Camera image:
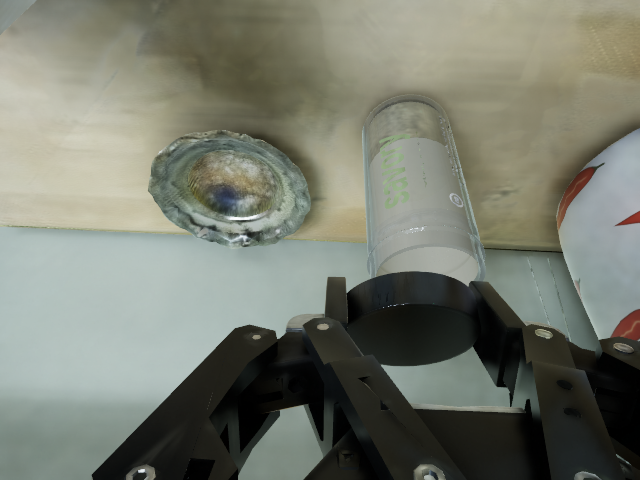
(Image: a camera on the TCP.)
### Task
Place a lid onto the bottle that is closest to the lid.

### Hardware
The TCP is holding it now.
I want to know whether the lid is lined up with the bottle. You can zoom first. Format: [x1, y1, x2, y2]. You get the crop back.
[220, 150, 540, 470]
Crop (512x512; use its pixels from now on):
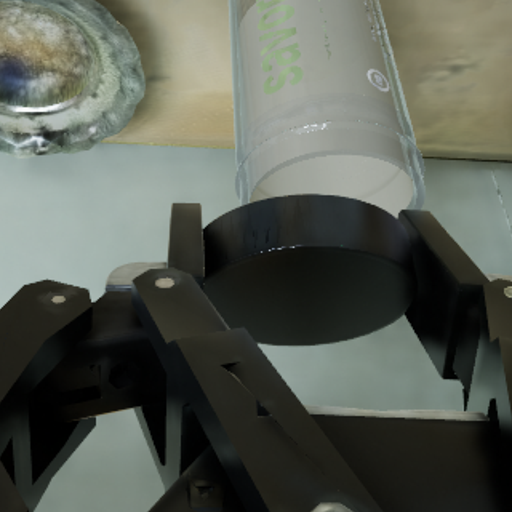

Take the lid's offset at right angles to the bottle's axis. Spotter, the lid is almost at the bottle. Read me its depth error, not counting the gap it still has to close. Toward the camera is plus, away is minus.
+4.2 mm

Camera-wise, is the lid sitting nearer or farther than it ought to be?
nearer

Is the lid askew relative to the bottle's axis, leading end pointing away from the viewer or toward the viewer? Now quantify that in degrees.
1° toward

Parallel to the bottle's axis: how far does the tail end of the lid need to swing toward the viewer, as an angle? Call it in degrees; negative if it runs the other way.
1

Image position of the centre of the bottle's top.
[331, 205]

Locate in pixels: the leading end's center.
[297, 254]

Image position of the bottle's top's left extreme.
[241, 215]

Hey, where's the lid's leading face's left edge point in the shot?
[192, 264]

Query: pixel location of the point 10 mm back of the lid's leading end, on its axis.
[301, 292]

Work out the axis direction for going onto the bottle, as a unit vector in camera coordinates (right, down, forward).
[0.03, -0.77, 0.64]

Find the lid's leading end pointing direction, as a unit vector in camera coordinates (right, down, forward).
[0.03, -0.78, 0.63]

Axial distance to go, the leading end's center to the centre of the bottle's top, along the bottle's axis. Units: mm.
15.4 mm

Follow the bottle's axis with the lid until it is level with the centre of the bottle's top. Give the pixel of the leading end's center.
[291, 200]
